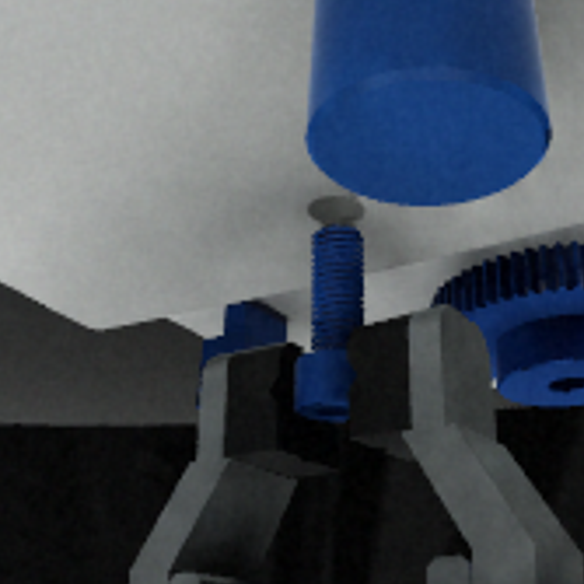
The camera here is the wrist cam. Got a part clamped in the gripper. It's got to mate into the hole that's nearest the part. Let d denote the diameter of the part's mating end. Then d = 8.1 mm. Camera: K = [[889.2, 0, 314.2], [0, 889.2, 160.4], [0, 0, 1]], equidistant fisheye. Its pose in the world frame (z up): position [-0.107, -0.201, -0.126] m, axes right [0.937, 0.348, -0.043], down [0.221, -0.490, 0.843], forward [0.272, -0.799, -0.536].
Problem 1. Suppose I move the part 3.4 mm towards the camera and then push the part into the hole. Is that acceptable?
No. Tilt the part's tail end 2° left and 3° towards the camera, pivoting on its leading end. Then make that move, and slide it straight in.

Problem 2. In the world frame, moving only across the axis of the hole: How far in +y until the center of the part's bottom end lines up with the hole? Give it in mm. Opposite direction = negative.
3.0

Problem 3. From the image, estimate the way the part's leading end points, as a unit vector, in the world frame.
[-0.06, 0.04, -1.00]

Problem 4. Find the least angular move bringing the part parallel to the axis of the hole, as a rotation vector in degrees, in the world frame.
[-2, -3, 0]
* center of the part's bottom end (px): [338, 236]
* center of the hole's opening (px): [336, 211]
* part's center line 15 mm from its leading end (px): [338, 326]
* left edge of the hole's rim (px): [307, 210]
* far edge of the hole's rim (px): [335, 225]
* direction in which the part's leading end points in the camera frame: [0.00, -0.87, 0.49]
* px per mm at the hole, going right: 6.4
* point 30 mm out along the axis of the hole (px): [329, 396]
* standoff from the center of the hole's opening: 2.6 mm
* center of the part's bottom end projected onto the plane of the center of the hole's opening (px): [338, 222]
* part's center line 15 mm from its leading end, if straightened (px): [334, 324]
